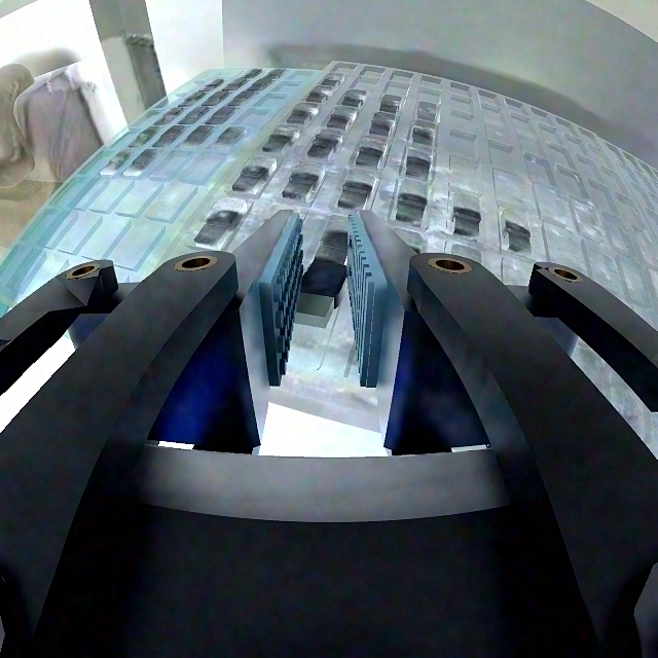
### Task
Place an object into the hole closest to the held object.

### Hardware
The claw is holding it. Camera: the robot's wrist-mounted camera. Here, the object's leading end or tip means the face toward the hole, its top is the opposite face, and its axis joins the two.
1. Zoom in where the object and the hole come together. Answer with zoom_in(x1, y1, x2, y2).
zoom_in(230, 240, 390, 400)
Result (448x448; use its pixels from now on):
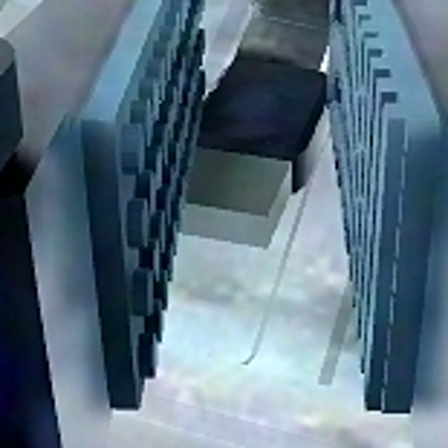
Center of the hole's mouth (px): [217, 222]
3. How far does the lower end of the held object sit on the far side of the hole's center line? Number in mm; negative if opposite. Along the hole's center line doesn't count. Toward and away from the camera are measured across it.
2.1
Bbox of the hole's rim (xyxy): [95, 100, 327, 365]
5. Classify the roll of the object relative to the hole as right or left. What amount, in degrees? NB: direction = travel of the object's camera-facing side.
Right, 0.8°
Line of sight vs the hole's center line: 30.8°
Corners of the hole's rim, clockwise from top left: [187, 100], [327, 132], [253, 365], [95, 322]
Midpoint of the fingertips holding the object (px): [266, 20]
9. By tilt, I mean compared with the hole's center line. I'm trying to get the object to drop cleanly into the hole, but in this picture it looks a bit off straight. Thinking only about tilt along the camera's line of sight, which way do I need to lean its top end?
Toward the camera
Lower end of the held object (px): [251, 171]
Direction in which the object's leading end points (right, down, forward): [0.00, 0.75, 0.66]
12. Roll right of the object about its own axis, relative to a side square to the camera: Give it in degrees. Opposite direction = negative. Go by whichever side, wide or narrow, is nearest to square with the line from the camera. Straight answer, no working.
-16.9
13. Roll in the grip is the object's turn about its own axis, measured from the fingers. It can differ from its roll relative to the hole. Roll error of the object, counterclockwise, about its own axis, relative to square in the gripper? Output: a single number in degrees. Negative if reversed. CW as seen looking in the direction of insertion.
-15.1
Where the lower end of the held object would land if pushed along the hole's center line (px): [252, 205]
